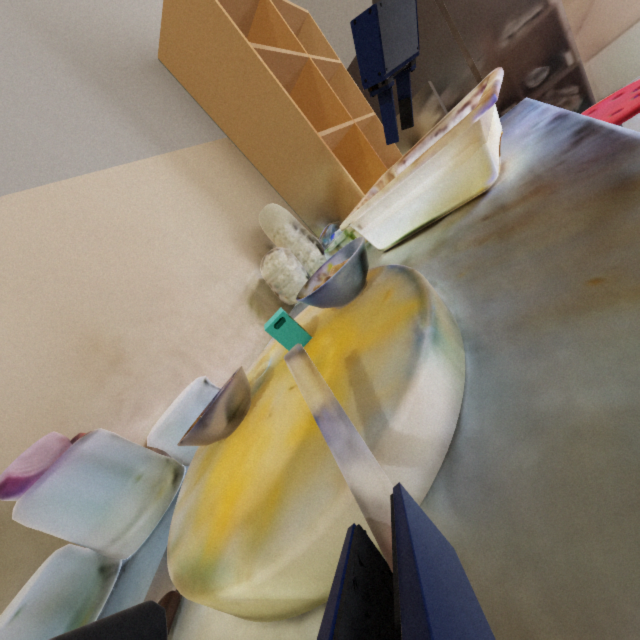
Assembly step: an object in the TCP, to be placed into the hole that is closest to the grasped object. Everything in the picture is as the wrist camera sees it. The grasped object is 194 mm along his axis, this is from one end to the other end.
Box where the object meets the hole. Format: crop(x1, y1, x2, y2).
crop(210, 300, 340, 430)
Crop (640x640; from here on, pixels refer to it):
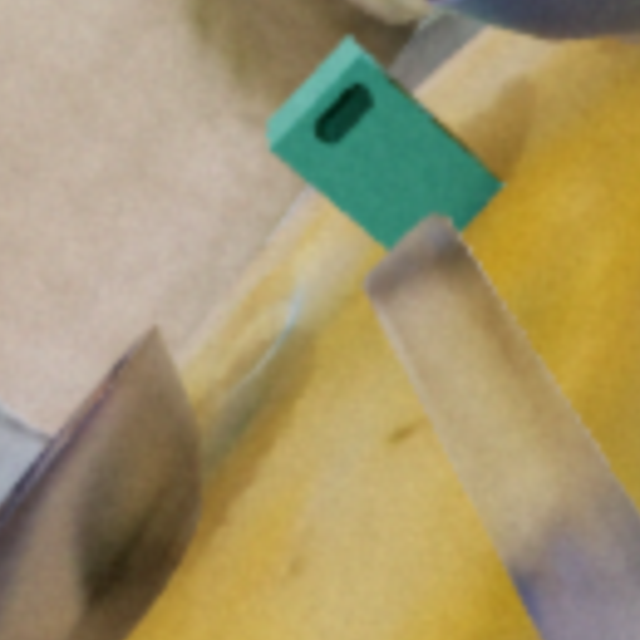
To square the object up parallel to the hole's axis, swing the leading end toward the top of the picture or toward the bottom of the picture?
Down
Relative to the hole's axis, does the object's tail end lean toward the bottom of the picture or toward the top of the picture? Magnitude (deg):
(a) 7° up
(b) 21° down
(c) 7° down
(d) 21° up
b
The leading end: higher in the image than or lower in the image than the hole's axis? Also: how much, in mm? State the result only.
Higher, 7 mm
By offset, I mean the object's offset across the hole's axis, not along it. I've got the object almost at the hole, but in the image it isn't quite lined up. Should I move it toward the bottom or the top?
bottom
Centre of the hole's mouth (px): (343, 114)
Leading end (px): (407, 255)
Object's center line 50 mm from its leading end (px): (545, 496)
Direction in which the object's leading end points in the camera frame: [-0.44, -0.50, 0.75]
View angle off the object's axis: 44°
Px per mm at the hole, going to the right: 3.5
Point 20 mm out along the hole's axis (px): (349, 128)
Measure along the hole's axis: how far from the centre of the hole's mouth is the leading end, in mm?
Hard to tell when looking along the axis: probably 134 to 168 mm. A look from the side would help.
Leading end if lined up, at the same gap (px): (416, 294)
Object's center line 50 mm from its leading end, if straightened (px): (463, 389)
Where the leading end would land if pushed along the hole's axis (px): (338, 92)
